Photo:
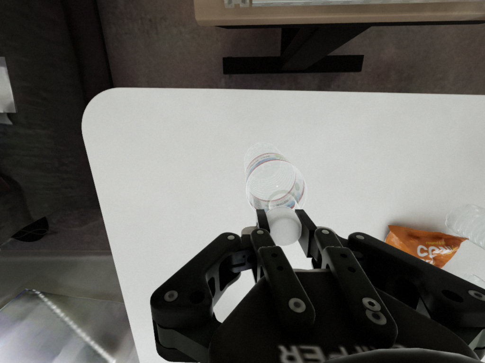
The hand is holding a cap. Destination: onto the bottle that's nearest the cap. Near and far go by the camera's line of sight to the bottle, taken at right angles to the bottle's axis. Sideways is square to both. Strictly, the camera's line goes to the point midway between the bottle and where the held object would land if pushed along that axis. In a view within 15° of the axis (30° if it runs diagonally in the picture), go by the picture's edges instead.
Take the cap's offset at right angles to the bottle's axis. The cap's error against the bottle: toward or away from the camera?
Away
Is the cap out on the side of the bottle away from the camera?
Yes
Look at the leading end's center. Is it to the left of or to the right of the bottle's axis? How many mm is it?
Left, 6.9 mm
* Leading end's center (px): (280, 221)
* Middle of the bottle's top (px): (282, 205)
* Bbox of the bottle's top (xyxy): [266, 190, 298, 220]
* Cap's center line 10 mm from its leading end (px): (282, 227)
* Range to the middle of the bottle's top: 18.3 cm
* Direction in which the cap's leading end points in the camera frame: [0.00, -0.29, 0.96]
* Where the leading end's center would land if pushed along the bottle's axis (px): (276, 210)
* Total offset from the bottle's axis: 7.4 mm
